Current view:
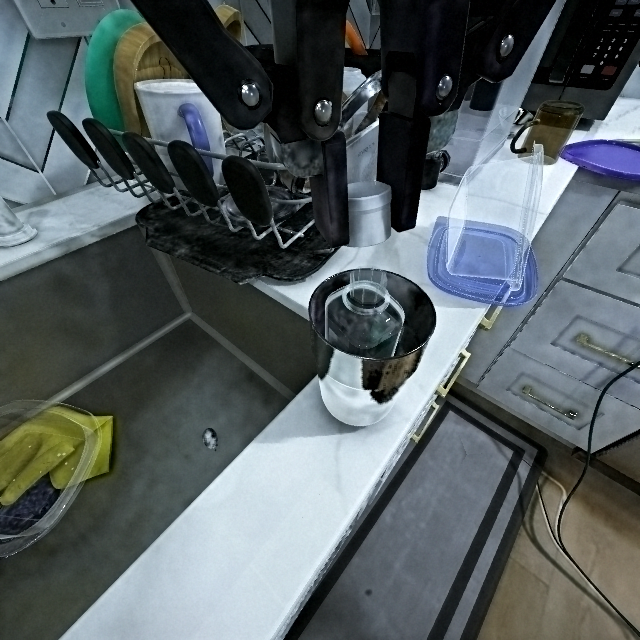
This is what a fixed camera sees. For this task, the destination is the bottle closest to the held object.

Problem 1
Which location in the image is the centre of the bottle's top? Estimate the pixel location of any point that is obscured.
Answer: (368, 276)

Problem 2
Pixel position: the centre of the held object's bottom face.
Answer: (363, 235)

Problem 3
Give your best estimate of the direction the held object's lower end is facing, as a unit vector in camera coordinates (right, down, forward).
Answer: [0.15, 0.78, 0.60]

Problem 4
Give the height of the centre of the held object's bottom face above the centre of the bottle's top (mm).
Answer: 22.8

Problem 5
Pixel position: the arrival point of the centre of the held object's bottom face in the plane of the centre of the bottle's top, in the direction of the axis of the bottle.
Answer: (358, 278)

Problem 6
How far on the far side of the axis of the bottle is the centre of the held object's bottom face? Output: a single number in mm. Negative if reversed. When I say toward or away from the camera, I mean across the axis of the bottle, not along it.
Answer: -2.2

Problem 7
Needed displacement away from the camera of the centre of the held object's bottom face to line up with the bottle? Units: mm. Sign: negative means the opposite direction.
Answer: 2.2

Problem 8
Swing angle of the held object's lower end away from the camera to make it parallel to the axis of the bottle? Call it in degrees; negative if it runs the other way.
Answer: 8

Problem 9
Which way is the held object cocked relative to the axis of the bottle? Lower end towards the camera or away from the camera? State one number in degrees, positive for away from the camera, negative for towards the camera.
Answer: -8

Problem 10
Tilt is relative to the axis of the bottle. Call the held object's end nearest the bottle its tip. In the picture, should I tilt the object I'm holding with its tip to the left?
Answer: Yes

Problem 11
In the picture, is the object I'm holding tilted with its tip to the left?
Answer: No

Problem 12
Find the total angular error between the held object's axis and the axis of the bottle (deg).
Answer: 13
